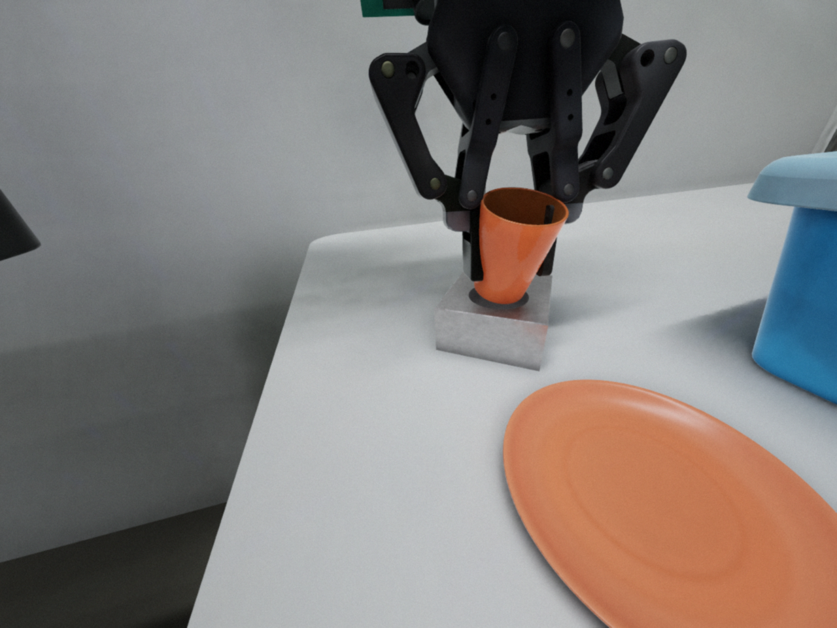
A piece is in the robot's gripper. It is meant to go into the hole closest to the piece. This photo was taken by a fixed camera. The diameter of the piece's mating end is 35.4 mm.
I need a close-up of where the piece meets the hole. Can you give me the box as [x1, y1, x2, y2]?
[370, 180, 580, 390]
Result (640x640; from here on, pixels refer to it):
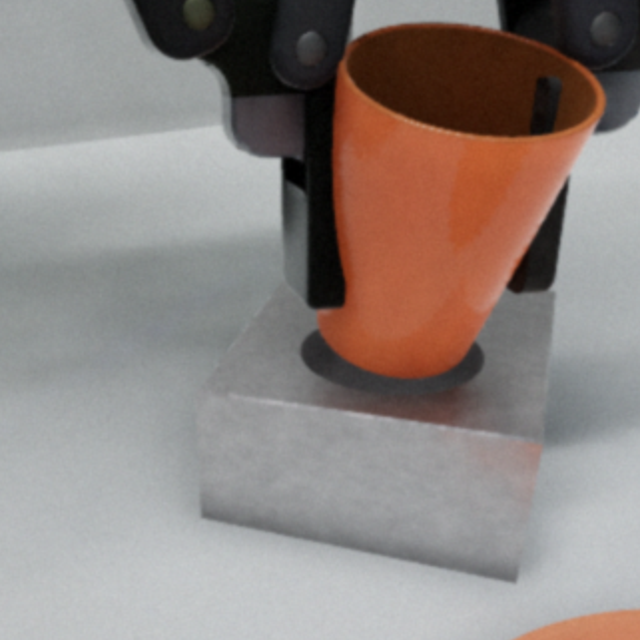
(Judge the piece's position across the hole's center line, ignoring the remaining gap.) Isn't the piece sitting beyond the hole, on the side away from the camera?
No
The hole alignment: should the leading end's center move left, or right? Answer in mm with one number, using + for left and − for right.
-0.1
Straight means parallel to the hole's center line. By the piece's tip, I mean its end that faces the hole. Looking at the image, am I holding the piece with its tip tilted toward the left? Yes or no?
Yes
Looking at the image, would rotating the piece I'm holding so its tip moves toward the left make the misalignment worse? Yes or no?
Yes
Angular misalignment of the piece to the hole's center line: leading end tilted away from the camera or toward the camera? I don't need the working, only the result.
away
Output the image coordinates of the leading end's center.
(391, 328)
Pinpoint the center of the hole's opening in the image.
(390, 351)
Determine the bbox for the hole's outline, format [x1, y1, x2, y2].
[300, 315, 484, 395]
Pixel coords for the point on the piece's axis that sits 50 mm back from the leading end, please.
(464, 91)
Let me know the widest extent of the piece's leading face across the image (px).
156 px
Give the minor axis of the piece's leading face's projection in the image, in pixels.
95 px
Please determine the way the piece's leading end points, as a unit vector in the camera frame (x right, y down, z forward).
[-0.03, 0.69, 0.72]
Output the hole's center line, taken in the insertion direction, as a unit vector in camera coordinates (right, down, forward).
[0.07, 0.87, 0.50]
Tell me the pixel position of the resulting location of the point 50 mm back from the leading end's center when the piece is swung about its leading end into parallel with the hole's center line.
(413, 65)
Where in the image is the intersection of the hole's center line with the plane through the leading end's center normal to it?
(392, 322)
